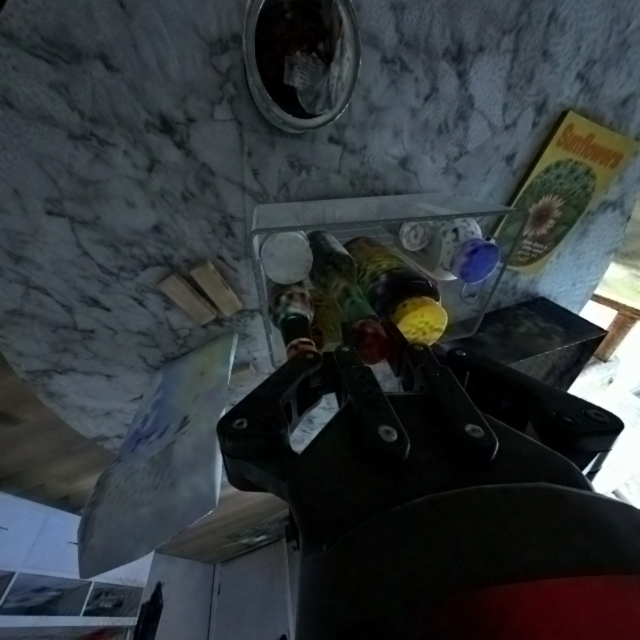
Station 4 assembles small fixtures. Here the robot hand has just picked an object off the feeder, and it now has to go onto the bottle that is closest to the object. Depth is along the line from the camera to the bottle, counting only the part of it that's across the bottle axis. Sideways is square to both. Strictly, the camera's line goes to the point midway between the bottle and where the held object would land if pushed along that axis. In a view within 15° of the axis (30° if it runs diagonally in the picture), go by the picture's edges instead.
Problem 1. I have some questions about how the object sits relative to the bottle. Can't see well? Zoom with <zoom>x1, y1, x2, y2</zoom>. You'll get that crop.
<zoom>300, 270, 400, 370</zoom>
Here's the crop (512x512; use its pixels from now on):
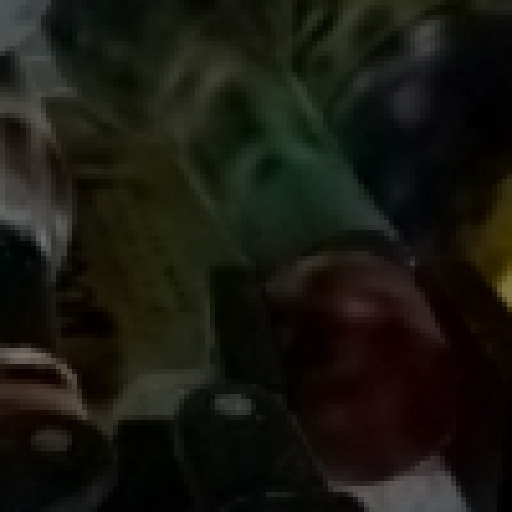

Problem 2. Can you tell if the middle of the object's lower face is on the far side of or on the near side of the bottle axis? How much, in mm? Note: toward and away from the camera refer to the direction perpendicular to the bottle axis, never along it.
3.1 mm to the near side

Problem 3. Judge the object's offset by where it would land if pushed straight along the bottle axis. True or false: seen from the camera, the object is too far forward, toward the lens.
True

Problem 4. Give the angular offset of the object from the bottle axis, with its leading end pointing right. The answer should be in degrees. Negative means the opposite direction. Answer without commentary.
6

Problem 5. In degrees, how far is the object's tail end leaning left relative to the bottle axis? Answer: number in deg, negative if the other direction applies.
6

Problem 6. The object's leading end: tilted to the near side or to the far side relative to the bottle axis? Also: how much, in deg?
14 deg to the far side

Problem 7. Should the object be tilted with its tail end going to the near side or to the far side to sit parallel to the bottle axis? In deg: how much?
14 deg to the far side
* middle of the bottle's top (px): (345, 292)
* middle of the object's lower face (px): (336, 332)
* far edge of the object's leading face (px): (374, 398)
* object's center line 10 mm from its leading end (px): (349, 371)
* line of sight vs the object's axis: 32 deg
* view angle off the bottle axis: 44 deg
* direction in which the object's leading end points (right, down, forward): [-0.01, -0.45, 0.89]
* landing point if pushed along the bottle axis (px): (312, 293)
